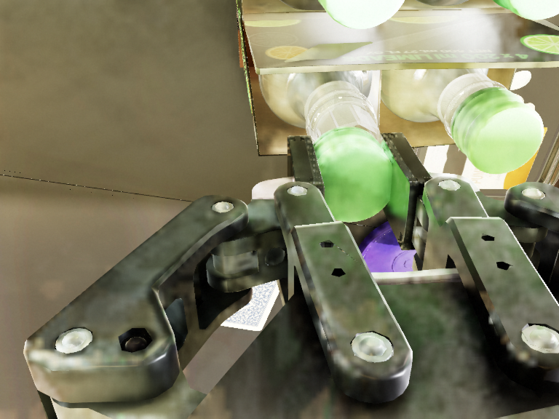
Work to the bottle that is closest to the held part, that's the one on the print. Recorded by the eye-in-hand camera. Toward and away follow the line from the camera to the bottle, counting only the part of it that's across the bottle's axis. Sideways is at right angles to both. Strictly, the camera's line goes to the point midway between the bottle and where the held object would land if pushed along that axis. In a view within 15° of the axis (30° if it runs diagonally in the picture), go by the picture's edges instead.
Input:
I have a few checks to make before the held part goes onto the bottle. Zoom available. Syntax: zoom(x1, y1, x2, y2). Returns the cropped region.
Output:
zoom(260, 80, 410, 230)
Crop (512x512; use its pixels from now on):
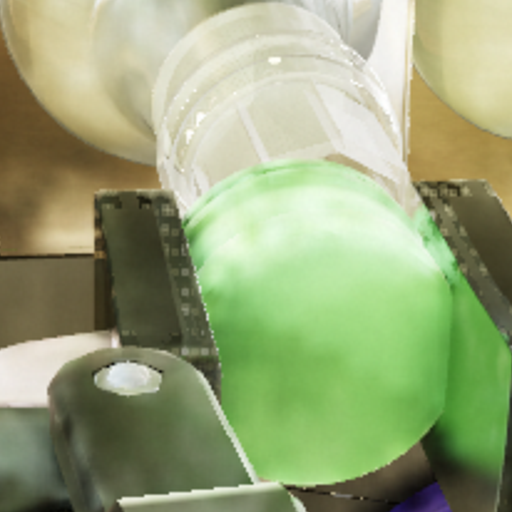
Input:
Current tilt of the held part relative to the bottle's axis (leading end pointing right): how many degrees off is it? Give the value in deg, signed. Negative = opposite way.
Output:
0
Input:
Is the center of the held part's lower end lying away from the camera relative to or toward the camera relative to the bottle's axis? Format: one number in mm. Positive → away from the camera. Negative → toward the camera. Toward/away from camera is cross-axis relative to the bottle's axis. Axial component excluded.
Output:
1.5
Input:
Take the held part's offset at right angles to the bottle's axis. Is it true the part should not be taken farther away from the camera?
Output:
Yes
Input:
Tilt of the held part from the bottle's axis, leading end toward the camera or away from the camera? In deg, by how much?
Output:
6 degrees away
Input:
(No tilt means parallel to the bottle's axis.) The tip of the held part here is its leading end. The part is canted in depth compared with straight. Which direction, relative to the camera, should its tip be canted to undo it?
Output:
Toward the camera
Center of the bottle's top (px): (320, 235)
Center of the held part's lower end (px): (287, 282)
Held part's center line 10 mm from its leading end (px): (306, 327)
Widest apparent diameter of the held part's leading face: 267 px
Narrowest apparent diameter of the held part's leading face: 236 px
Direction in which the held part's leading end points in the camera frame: [-0.06, -0.49, 0.87]
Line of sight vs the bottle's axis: 32 degrees
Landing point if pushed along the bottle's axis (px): (281, 267)
